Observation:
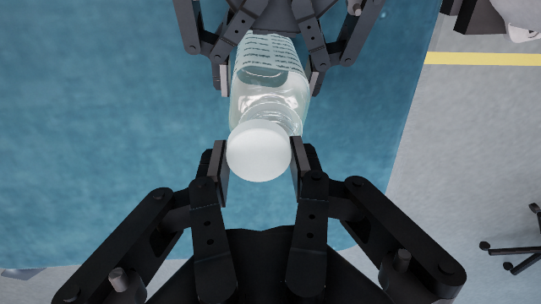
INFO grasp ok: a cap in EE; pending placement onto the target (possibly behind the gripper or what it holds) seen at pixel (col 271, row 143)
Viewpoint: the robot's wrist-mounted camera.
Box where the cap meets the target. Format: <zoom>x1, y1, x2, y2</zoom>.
<zoom>170, 70, 310, 210</zoom>
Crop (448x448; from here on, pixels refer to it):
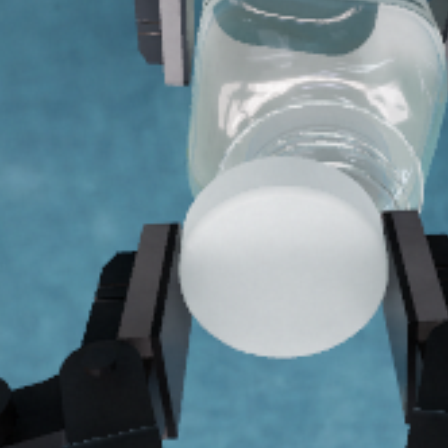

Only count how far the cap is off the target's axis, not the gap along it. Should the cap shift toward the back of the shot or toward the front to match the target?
Toward the back

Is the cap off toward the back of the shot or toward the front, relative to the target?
Toward the front

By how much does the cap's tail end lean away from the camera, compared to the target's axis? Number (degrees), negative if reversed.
-0.8

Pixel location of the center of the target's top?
x=323, y=233

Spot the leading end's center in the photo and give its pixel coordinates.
x=283, y=245

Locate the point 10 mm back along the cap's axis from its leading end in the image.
x=284, y=275

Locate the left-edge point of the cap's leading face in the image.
x=182, y=251

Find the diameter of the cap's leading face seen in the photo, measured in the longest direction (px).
201 px

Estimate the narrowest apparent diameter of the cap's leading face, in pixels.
168 px

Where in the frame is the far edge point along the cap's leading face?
x=289, y=324

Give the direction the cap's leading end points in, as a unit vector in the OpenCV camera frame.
[-0.05, -0.57, 0.82]

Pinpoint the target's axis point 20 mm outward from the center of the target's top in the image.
x=328, y=294

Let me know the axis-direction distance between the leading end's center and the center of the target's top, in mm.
5.0 mm

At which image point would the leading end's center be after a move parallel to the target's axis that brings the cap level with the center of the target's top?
x=283, y=231
